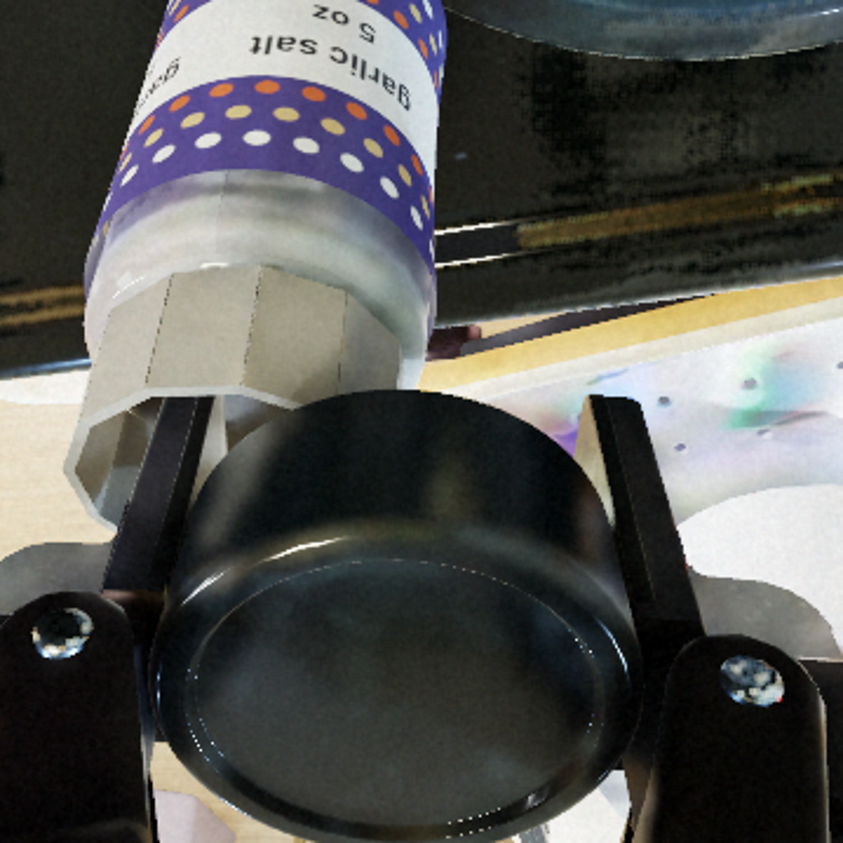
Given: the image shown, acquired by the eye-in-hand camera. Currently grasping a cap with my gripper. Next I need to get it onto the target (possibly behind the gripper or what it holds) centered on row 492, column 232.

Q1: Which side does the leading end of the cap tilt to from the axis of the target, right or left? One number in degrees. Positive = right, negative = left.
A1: 1
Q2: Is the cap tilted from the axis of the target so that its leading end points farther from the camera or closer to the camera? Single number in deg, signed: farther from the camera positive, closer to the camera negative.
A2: 18
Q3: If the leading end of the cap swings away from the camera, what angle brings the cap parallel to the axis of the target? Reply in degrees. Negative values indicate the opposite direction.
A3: -18
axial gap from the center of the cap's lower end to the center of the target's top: 9 mm
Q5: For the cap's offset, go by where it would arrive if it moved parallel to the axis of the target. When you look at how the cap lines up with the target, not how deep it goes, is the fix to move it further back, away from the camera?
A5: Yes
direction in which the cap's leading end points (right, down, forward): [0.09, -0.54, 0.84]
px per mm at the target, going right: 8.7
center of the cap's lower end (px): x=400, y=557
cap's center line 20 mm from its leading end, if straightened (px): x=392, y=741
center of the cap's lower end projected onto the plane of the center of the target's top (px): x=402, y=490
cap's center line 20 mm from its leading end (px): x=395, y=705
